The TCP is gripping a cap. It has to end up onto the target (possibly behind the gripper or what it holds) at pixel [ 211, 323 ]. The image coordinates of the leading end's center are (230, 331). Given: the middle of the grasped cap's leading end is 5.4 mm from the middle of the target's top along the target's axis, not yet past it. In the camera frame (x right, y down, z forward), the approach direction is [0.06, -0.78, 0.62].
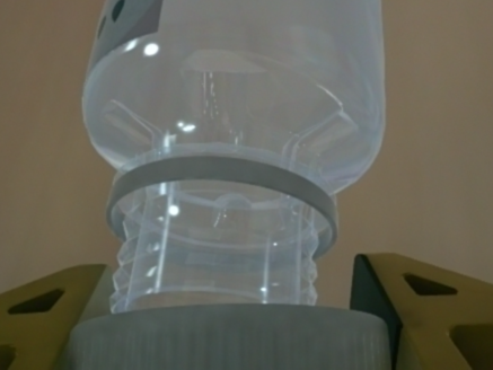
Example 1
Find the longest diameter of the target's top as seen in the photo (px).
211 px
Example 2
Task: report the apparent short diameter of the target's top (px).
62 px
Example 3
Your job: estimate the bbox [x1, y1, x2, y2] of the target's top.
[105, 287, 316, 352]
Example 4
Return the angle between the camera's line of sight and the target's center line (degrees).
74 deg
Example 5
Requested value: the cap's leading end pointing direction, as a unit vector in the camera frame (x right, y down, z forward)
[-0.03, -0.86, 0.52]
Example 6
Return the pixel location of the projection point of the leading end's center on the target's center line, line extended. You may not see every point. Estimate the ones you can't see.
(206, 366)
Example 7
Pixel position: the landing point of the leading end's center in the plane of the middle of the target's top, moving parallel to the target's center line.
(235, 283)
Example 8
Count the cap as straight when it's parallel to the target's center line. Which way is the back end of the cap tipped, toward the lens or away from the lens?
Away from the lens
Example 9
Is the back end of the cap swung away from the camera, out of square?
Yes
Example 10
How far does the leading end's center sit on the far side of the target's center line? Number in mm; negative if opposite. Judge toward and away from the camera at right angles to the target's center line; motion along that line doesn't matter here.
-16.8
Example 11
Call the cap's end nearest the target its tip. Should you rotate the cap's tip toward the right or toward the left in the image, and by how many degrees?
Toward the right, 6°
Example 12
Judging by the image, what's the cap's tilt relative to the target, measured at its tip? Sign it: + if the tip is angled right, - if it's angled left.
-6°
